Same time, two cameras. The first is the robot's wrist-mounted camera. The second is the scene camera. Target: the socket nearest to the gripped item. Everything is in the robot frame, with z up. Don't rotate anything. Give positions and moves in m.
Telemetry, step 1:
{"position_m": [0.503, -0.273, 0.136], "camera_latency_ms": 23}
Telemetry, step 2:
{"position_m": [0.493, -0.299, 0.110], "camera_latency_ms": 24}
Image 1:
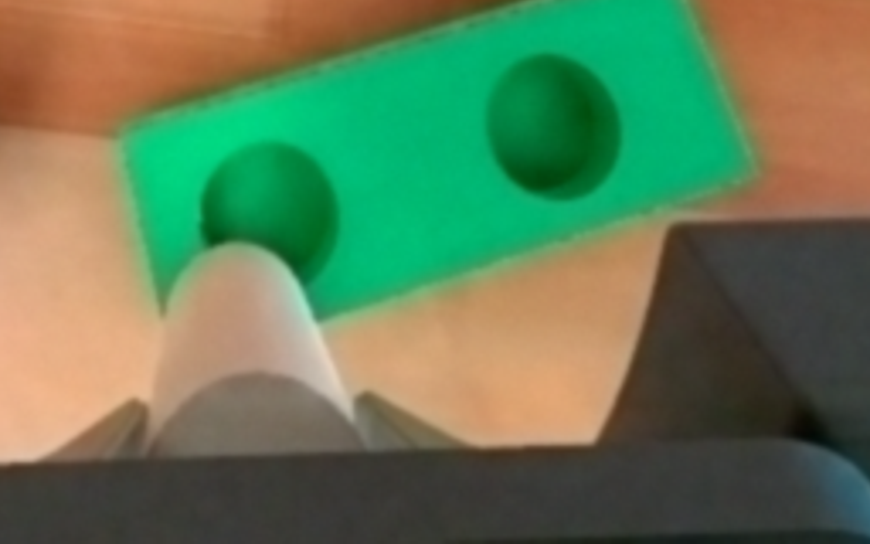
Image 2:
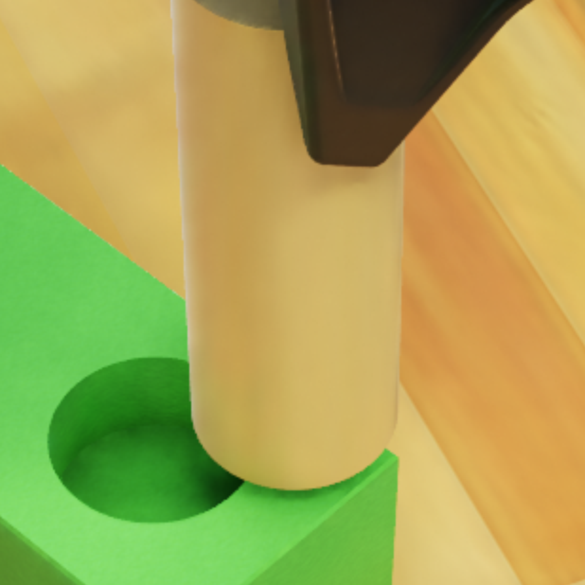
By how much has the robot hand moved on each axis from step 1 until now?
[-0.010, -0.026, -0.026]
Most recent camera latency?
24 ms
